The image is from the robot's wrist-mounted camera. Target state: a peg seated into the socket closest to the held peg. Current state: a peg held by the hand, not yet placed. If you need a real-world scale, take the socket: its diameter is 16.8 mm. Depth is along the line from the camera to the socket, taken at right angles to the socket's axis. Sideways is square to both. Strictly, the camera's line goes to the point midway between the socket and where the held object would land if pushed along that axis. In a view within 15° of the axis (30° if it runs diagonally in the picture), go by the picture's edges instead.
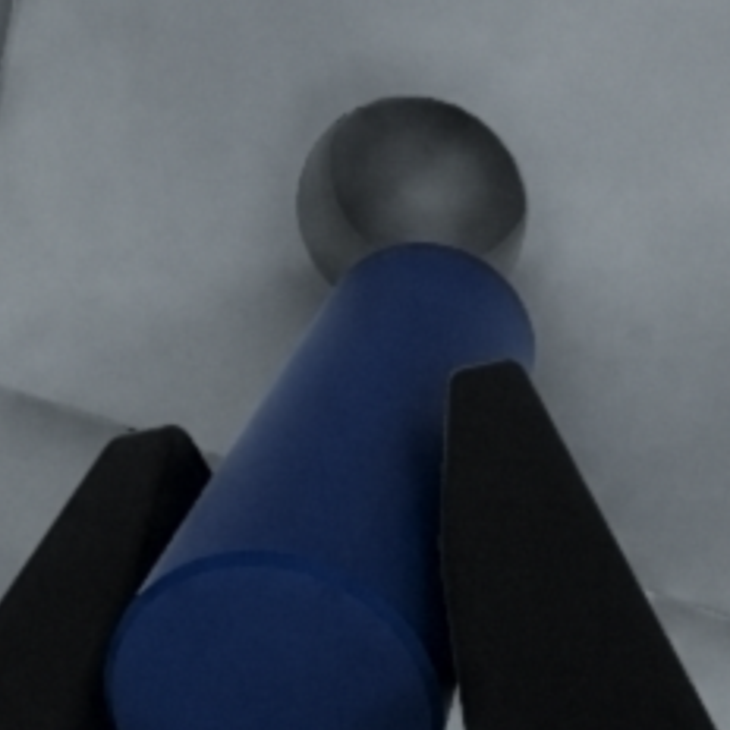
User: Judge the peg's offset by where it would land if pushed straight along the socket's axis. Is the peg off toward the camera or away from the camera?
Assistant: away from the camera
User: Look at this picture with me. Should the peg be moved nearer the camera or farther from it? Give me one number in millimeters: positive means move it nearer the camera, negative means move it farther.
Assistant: +8.2 mm
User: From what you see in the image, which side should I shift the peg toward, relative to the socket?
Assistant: The left
